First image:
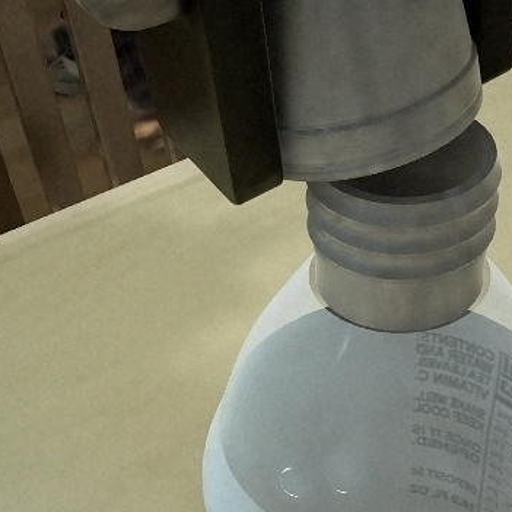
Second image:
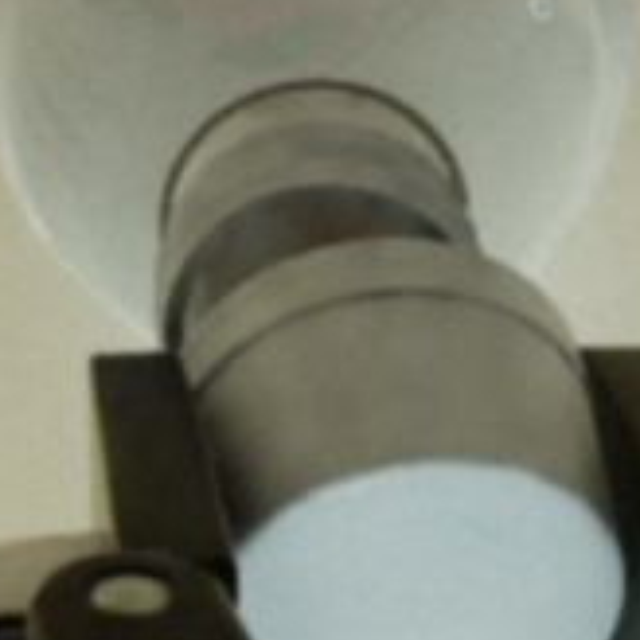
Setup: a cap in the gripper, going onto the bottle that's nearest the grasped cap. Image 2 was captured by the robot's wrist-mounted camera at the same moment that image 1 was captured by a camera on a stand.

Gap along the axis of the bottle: 4 mm
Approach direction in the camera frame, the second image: [0.07, -0.47, 0.88]
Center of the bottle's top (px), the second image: (322, 331)
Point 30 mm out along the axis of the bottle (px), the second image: (338, 531)
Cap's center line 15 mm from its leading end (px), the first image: (335, 7)
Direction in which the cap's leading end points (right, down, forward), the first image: [0.22, 0.74, 0.63]
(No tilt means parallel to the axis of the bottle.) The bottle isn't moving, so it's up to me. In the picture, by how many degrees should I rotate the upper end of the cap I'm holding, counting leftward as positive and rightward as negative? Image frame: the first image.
-12°
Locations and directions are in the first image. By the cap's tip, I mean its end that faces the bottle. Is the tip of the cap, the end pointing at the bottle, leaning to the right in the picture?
Yes
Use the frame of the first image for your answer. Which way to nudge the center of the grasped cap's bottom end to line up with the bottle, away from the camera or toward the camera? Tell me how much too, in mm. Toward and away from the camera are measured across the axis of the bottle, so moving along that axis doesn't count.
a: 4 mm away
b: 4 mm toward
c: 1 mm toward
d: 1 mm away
c
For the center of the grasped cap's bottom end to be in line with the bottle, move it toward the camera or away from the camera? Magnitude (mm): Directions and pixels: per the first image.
Toward, 1 mm
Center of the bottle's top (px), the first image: (402, 149)
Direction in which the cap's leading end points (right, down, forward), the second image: [-0.03, -0.64, 0.77]
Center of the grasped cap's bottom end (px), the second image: (370, 406)
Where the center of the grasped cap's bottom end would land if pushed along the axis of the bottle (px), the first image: (359, 143)
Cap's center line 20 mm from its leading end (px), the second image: (410, 586)
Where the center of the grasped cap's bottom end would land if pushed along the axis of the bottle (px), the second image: (367, 384)
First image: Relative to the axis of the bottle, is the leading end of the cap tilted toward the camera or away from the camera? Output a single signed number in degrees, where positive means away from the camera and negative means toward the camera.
-6
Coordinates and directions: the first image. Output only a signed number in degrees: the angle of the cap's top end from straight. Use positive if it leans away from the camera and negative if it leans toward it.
6
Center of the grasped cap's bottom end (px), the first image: (359, 119)
